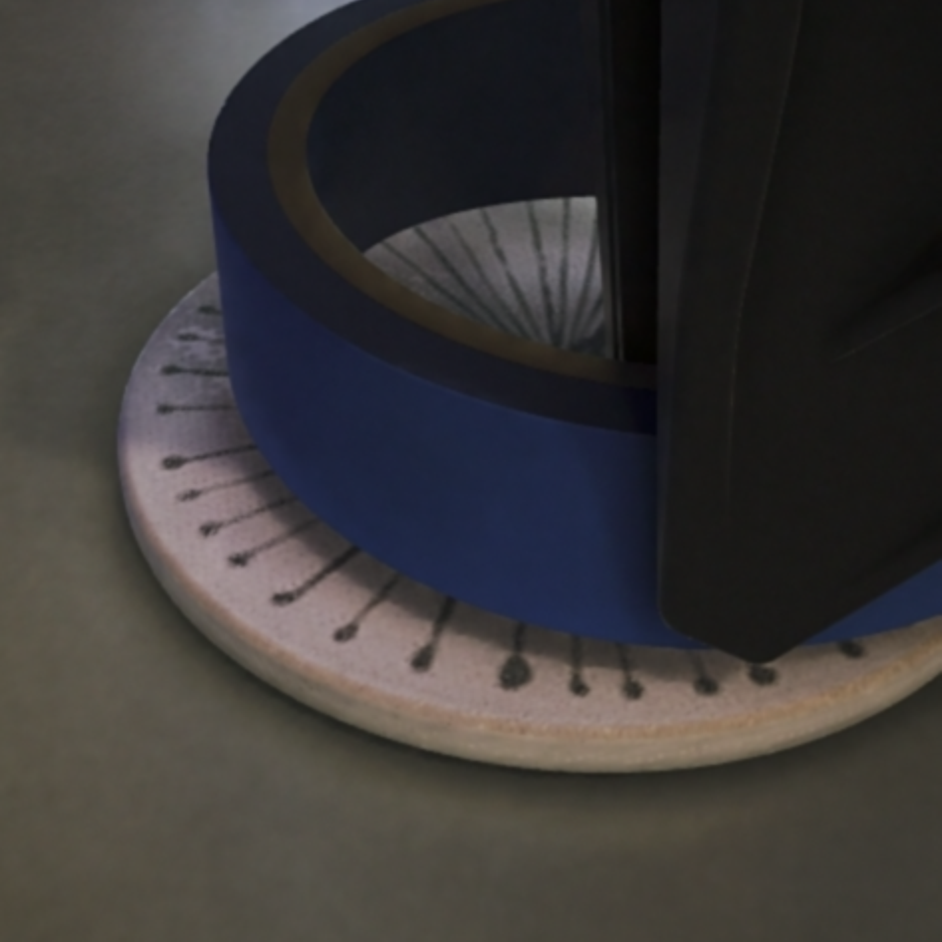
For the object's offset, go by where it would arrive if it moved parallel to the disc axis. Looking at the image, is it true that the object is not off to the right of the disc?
No

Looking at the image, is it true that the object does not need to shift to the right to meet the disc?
Yes

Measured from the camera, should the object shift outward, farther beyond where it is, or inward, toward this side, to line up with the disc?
Inward

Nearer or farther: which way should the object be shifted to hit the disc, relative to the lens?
Nearer

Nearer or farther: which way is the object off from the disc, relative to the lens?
Farther
